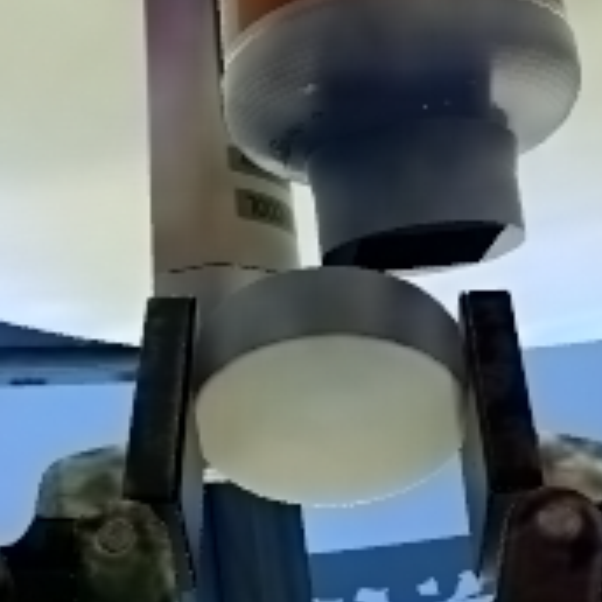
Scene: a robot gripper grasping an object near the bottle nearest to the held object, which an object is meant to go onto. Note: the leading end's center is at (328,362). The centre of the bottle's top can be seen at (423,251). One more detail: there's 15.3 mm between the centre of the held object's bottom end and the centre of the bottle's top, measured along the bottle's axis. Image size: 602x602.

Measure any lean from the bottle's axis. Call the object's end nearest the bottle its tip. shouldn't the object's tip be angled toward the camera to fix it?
yes
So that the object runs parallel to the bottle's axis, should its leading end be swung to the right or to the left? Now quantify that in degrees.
Left, 2°
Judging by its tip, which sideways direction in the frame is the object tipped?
Right
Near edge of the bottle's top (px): (425,223)
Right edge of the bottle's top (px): (527,238)
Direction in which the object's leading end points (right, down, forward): [-0.04, -0.57, 0.82]
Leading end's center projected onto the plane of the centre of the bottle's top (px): (318,262)
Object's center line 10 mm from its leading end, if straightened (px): (335,430)
